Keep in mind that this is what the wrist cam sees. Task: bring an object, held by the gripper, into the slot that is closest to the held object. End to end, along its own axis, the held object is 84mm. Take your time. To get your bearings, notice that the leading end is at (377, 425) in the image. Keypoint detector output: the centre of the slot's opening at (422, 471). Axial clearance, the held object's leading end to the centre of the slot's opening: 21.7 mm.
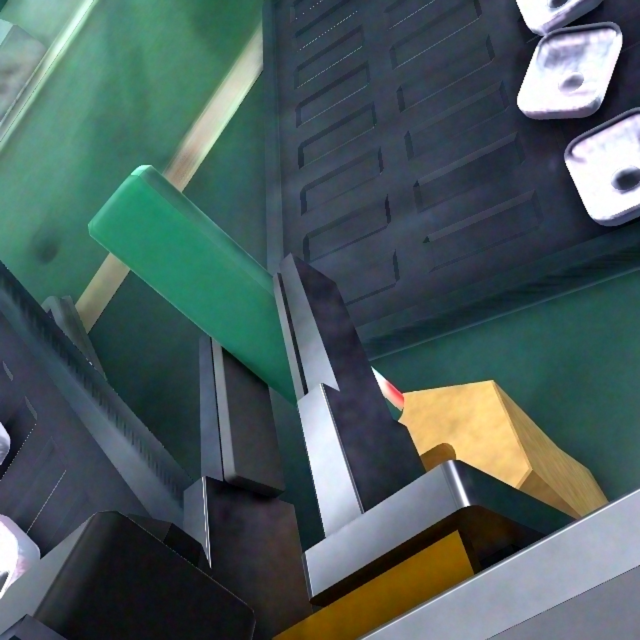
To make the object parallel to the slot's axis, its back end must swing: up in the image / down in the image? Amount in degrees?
1° down
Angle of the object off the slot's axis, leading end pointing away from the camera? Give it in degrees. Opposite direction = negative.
-11
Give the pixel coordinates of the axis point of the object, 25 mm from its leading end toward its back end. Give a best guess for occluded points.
(307, 364)
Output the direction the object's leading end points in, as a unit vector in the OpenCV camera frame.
[0.71, 0.65, 0.29]
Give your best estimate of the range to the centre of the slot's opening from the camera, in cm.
17.2 cm
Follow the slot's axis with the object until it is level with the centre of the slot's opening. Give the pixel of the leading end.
(426, 466)
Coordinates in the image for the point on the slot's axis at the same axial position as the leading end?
(373, 431)
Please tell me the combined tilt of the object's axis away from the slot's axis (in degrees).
11
